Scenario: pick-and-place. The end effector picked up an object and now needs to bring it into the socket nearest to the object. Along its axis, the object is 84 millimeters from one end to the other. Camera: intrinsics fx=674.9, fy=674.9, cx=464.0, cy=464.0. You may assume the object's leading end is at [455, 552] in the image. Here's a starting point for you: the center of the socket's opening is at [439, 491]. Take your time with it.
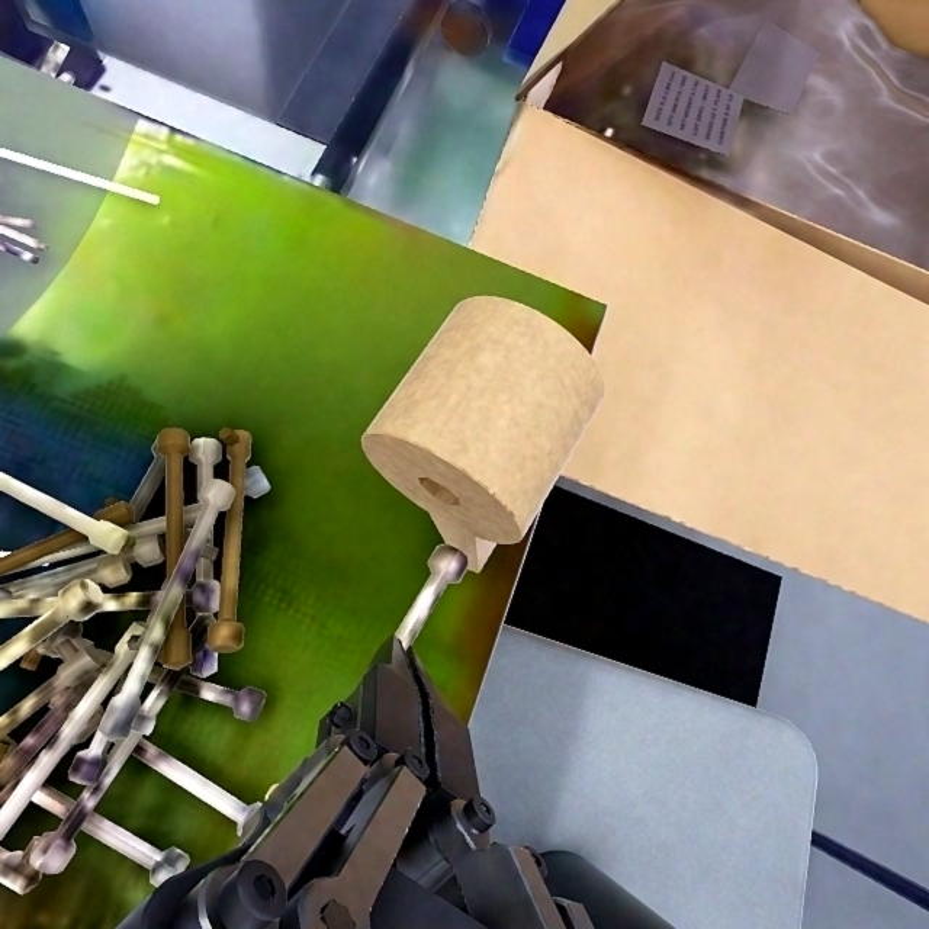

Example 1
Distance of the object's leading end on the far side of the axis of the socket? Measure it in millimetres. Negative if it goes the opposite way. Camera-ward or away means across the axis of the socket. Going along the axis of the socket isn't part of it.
4.1

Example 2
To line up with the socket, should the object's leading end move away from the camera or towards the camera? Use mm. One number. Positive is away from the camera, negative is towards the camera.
-4.1

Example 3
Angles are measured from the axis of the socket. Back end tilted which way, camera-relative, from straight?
Toward the camera.

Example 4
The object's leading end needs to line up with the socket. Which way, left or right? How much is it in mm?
Left, 13.5 mm

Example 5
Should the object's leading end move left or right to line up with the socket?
Left

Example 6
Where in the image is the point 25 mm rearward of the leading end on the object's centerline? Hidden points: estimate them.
[411, 626]

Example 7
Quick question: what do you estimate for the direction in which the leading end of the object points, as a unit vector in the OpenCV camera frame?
[0.49, -0.78, 0.40]

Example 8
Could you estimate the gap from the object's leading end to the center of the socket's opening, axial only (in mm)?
11.9 mm

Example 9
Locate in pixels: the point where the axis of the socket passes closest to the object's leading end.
[417, 524]

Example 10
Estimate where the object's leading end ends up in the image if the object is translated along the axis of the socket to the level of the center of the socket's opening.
[475, 519]
